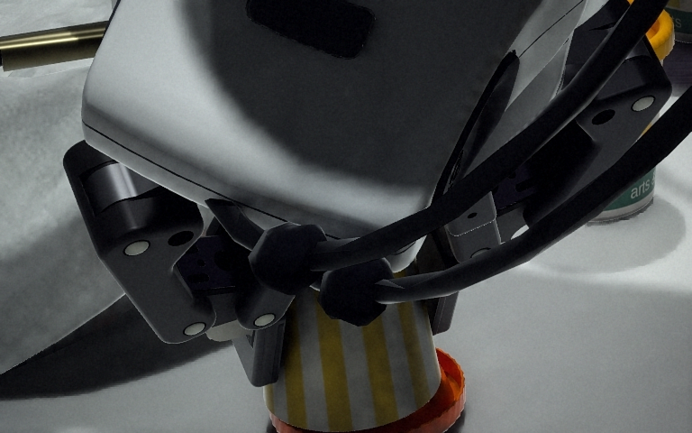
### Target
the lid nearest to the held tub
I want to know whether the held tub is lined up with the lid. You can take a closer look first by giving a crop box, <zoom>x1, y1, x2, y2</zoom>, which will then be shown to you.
<zoom>170, 73, 530, 433</zoom>
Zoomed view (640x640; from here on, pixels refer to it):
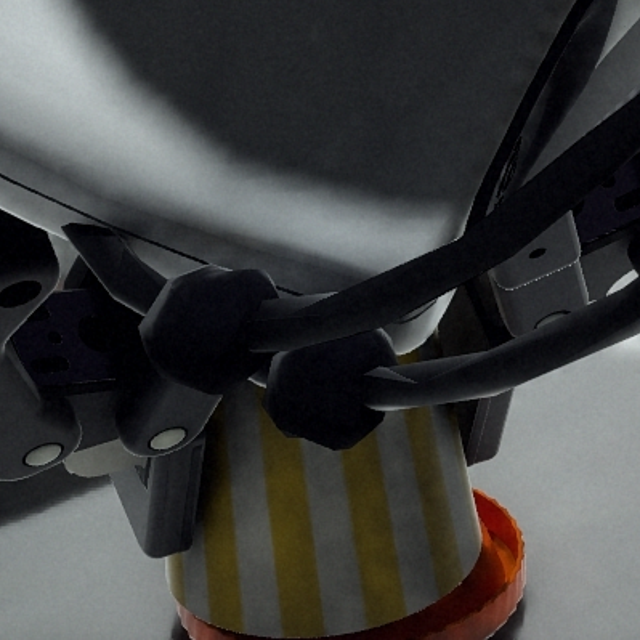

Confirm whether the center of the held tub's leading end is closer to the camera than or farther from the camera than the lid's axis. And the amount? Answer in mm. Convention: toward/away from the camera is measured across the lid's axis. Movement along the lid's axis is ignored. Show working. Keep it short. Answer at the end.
Lower end at (323, 554), lid at (347, 549)
Gap along the axis ≈ 2.4 mm
Pushed straight on, it lands at (325, 568)
Its miss has a component of 16.5 px closer to the camera
Scale that way ≈ 3.55 px/mm
Offset = 16.5 / 3.55 = 4.6 mm
Answer: 4.6 mm closer

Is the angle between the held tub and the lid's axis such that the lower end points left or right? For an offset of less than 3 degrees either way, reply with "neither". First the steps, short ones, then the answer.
Lower end at (323, 554)
10 mm back along its center line: (315, 494)
If it were straight, that would be at (317, 494)
The difference has a component of 2.0 px left
At about 6.94 px/mm, that's 2.0 / 6.94 = 0.3 mm
Its top leans asin(0.3 / 10) = 2° that way, so its lower end points right
Answer: neither

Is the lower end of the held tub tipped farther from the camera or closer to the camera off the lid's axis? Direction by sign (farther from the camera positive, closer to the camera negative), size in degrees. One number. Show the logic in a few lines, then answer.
If it were straight, the held tub would be seen about 59° from end-on
It's seen about 60° from end-on
Its top leans 60 - 59 = 1° farther from the camera, so its lower end points closer to the camera
Answer: -1

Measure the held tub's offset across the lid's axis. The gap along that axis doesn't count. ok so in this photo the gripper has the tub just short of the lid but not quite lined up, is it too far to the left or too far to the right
too far to the left

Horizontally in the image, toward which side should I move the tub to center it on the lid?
The right.

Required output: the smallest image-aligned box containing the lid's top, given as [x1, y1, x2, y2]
[207, 476, 489, 627]

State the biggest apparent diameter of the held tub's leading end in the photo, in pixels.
318

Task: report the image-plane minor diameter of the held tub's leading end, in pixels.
159

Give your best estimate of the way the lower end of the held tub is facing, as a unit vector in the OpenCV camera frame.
[0.12, 0.89, 0.44]

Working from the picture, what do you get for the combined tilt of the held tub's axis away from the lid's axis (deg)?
2
